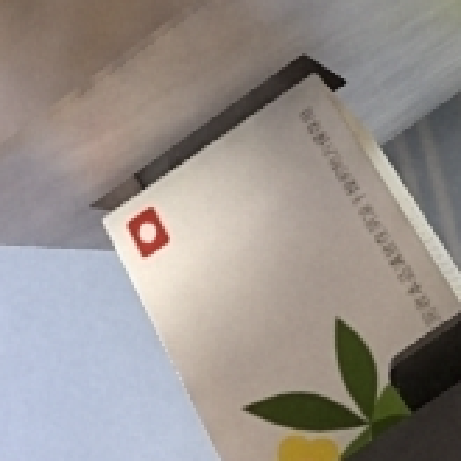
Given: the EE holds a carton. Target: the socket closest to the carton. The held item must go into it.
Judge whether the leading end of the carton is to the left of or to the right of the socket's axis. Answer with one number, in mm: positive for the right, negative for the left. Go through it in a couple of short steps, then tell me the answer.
Leading end at (241, 173), socket at (225, 141)
Gap along the axis ≈ 5.4 mm
Pushed straight in, it lands at (222, 142)
Its miss has a component of 3.0 px to the left
Scale that way ≈ 6.84 px/mm
Offset = 3.0 / 6.84 = 0.4 mm
So: -0.4

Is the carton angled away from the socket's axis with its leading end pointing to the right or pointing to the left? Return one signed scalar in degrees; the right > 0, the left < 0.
2

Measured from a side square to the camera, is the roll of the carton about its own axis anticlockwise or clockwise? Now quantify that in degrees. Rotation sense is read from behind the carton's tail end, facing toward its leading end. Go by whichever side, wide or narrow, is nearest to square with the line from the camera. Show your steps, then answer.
Across its leading end, its midline runs from (141, 241) to (344, 103)
Square to the camera, that would run from (133, 235) to (348, 111)
So it's rolled about 10° anticlockwise
So: Anticlockwise, 10 degrees

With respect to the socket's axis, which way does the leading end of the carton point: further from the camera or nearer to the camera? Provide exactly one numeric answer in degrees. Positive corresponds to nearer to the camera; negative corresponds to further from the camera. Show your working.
If it were straight, the carton would be seen about 77° from end-on
It's seen about 64° from end-on
Its tail end leans 77 - 64 = 13° nearer to the camera, so its leading end points further from the camera
So: -13
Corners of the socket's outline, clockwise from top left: (87, 207), (303, 53), (348, 82), (158, 216)
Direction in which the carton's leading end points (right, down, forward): [-0.45, -0.75, 0.49]
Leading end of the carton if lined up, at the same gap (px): (244, 171)
